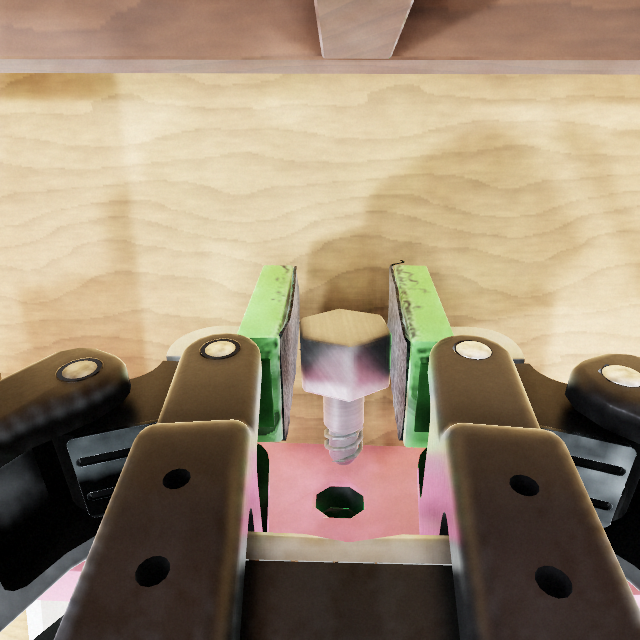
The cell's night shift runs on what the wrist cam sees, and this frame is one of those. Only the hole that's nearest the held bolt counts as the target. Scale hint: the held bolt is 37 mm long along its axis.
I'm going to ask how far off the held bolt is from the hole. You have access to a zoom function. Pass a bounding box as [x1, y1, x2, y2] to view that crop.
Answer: [230, 300, 470, 540]
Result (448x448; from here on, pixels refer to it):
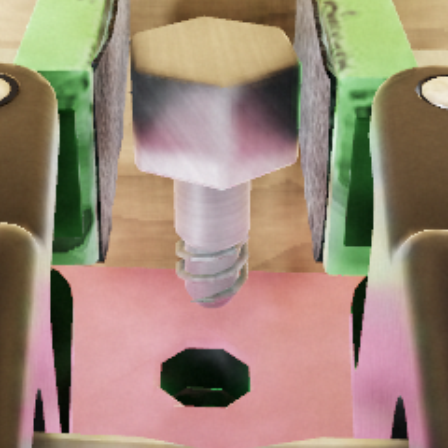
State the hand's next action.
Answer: Swing the held bolt's back end 3° to the far side, pivoting on its leading end. Move the held bolt 0.6 mm left and 9.9 mm to the near side. Then guide it straight in.
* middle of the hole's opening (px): (205, 371)
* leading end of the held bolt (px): (211, 297)
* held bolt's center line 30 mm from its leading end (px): (212, 97)
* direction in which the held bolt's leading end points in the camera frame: [0.01, 0.93, 0.36]
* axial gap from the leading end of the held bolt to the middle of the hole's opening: 4.3 mm
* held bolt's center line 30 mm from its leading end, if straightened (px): (217, 92)
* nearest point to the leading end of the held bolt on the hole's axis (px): (205, 343)
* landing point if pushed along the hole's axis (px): (211, 324)
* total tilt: 4°
